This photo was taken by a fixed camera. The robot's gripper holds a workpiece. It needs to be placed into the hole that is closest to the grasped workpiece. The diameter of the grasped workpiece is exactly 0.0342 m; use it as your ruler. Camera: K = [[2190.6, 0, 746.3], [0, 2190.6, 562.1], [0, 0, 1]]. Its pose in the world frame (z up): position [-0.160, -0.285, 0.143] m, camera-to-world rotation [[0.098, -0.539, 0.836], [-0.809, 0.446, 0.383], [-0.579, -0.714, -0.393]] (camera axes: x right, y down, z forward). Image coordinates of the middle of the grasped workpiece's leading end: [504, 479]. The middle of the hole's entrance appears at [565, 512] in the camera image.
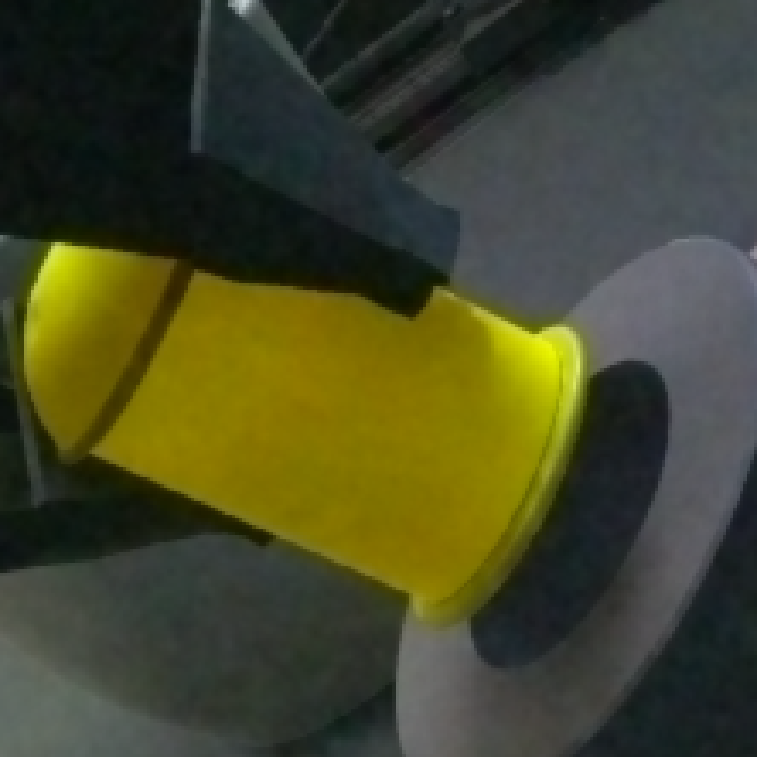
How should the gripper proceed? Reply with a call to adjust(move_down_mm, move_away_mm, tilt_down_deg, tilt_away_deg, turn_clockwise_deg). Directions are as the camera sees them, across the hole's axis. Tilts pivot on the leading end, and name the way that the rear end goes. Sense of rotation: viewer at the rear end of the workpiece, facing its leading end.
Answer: adjust(0.0, 2.9, -2, -5, 0)

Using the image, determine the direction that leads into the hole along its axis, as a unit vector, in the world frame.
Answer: [0.26, -0.25, -0.93]

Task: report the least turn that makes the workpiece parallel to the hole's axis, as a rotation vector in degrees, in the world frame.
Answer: [4, -2, 2]

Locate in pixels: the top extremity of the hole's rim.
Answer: [644, 361]

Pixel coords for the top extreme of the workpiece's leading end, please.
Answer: [575, 331]

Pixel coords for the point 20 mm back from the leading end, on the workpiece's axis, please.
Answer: [331, 397]

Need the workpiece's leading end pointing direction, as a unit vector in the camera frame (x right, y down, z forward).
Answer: [0.82, 0.39, 0.42]

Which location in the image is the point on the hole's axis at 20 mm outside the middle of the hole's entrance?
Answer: [407, 429]

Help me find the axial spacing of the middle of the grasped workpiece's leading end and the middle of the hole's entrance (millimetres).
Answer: 9

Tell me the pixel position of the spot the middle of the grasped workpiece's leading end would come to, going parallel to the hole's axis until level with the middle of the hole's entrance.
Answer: [575, 517]

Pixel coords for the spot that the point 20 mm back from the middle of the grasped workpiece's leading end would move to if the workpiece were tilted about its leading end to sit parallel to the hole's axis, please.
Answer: [338, 393]

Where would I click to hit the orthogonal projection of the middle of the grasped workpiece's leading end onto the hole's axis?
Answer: [494, 475]
